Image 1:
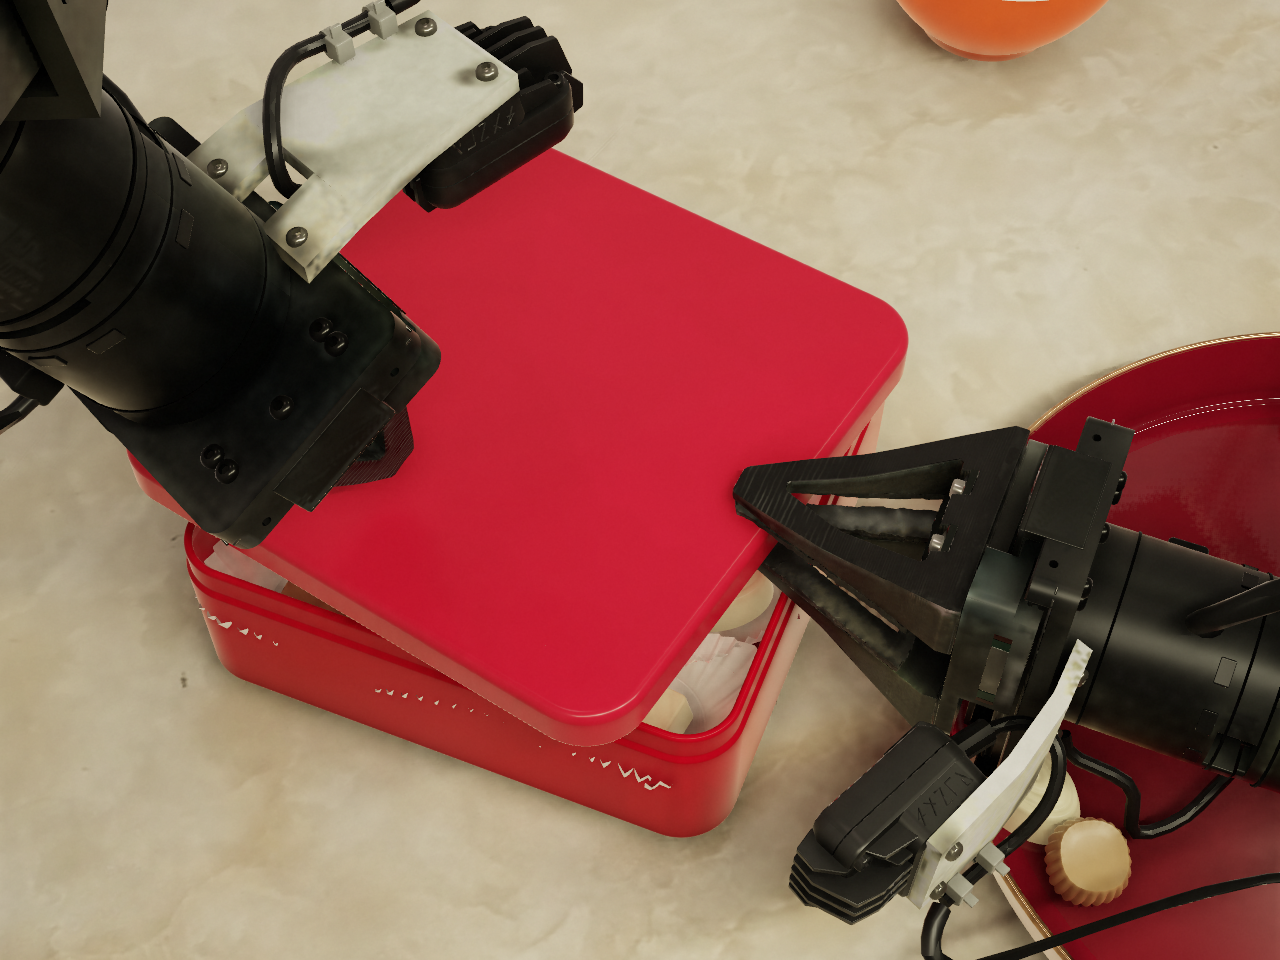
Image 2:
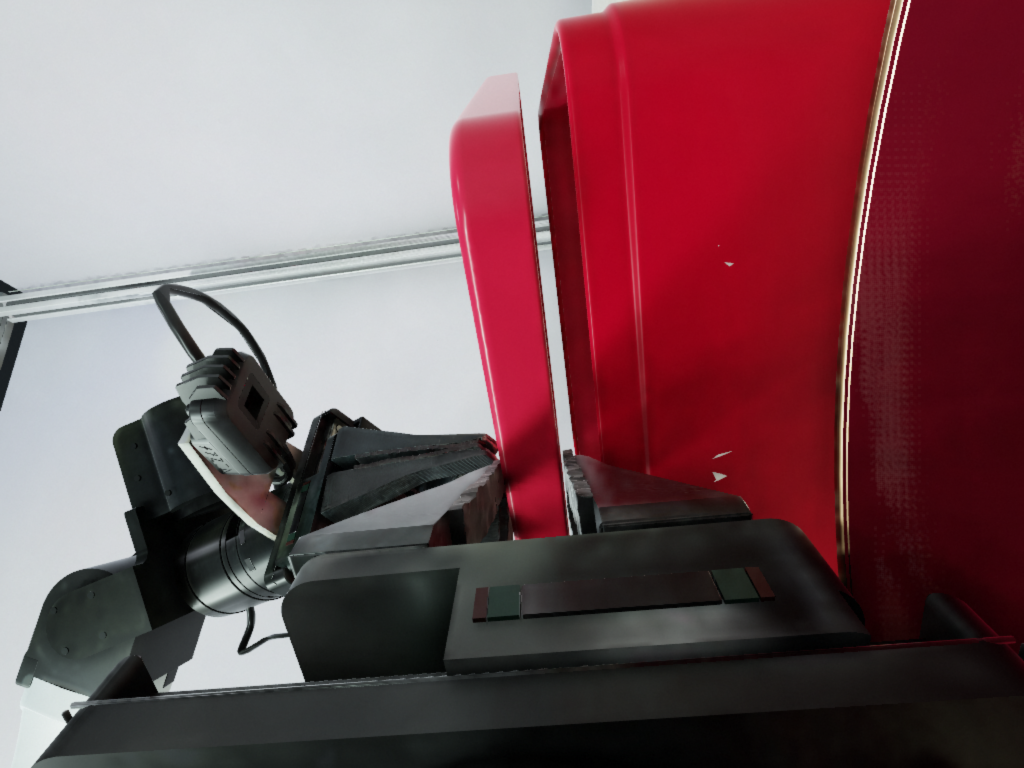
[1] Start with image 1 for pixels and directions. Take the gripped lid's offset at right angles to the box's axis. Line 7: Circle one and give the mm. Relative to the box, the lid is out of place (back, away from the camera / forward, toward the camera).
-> Back, away from the camera, 2 mm
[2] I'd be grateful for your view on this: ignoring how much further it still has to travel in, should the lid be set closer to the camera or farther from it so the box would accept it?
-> closer
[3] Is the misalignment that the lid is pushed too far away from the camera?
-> Yes
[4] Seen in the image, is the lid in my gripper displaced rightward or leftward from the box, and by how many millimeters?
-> Leftward, 8 mm
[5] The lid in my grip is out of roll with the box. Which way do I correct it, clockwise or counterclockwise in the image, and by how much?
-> Counterclockwise, by 12°.
